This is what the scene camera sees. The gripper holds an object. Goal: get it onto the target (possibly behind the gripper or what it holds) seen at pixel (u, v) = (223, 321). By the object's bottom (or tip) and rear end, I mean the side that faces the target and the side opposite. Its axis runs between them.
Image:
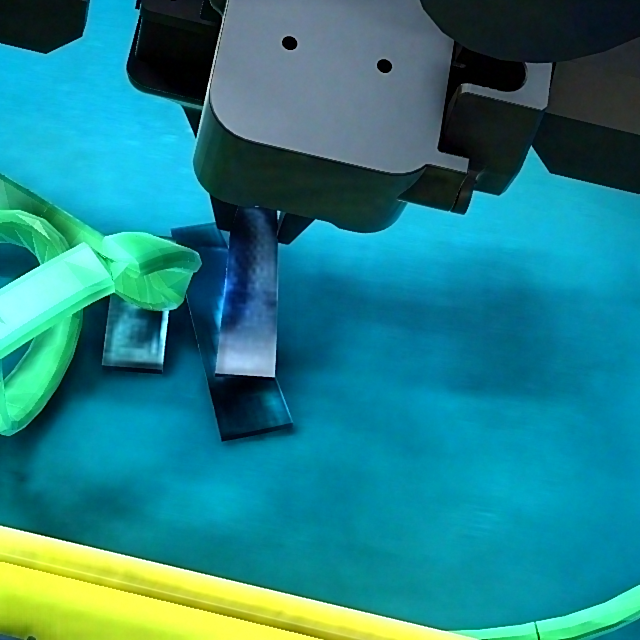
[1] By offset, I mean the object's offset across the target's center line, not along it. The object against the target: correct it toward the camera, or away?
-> toward the camera
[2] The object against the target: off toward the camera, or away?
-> away
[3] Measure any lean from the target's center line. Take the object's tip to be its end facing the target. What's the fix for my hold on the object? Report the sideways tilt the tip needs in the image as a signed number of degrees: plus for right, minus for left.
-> 5°
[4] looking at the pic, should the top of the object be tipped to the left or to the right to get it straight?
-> left
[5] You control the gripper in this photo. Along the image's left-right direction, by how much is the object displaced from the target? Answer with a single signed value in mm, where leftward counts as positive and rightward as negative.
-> -7.1 mm
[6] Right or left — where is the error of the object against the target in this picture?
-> Right
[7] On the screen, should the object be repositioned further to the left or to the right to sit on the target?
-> It should be repositioned further to the left.
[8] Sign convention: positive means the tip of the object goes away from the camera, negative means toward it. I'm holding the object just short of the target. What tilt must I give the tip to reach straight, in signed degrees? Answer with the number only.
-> -13
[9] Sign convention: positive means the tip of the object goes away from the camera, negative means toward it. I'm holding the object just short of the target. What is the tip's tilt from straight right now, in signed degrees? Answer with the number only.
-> 13
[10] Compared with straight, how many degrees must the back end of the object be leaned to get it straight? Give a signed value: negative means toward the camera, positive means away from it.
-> +13°
